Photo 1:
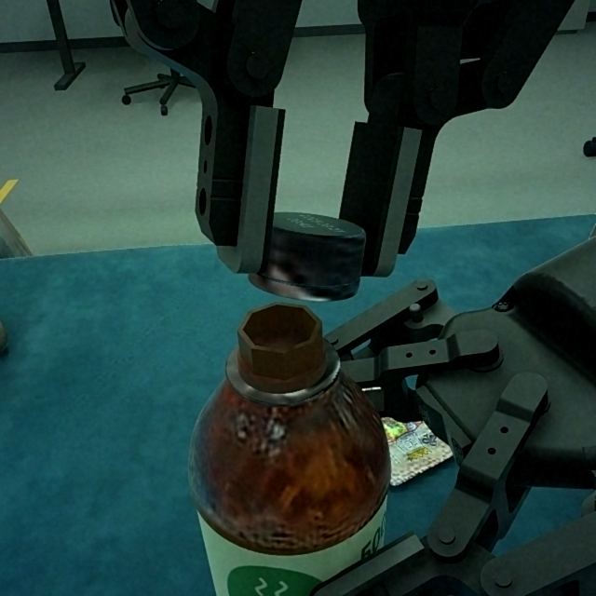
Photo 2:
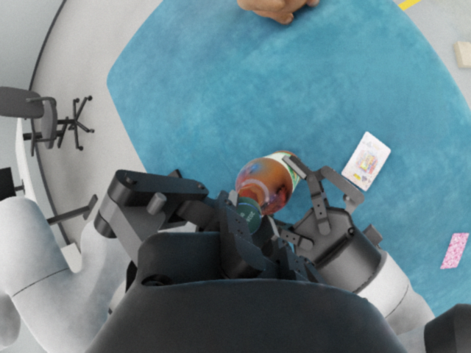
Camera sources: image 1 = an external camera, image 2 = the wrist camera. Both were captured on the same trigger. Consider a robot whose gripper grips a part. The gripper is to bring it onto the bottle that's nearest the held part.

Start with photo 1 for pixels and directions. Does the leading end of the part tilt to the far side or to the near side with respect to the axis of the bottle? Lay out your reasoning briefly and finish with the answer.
If it were straight, the part would be seen about 57° from end-on
It's seen about 73° from end-on
Its back end leans 73 - 57 = 16° to the far side, so its leading end points to the near side
Answer: near side
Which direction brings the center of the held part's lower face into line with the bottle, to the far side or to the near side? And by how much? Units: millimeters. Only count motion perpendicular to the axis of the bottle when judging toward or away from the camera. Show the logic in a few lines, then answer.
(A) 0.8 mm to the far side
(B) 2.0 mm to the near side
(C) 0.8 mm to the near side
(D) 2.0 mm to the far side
Photo 1: leading end at [303, 282], bottle at [279, 325]
Photo 2: leading end at [244, 213], bottle at [247, 200]
Let g be the gap along the axis, d the offset away from photo 1's camera, and s the offset to the right in photo 1
s ≈ 6.8 mm
In photo 1 it looks 10.5 mm out along the axis: 0.8 g + 0.6 d - 0.02 s = 10.5
In photo 2 it looks 9.4 mm out along the axis: 0.44 g - 0.88 d + 0.17 s = 9.4
Solving: g = 14.8 mm, d = -2.0 mm
Answer: D
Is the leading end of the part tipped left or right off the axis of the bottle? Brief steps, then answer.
Leading end at [303, 282]
10 mm back along its center line: [307, 245]
If it were straight, that would be at [301, 248]
The difference has a component of 6.4 px right
At about 4.02 px/mm, that's 6.4 / 4.02 = 1.6 mm
Its back end leans asin(1.6 / 10) = 9° that way, so its leading end points left
Answer: left
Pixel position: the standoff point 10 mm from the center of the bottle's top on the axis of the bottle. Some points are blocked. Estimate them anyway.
[277, 295]
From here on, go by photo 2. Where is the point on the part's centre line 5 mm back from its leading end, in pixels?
[243, 215]
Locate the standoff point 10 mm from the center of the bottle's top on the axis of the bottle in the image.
[243, 203]
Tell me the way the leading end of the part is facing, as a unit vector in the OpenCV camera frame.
[0.08, -0.18, 0.98]
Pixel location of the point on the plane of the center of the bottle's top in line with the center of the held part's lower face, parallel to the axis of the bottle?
[249, 207]
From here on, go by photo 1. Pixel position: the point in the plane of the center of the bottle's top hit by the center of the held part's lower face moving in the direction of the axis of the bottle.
[304, 328]
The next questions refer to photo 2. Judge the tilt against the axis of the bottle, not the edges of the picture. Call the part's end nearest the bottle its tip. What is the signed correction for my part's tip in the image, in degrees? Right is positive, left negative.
18°
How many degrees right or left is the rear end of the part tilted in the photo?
18° right.
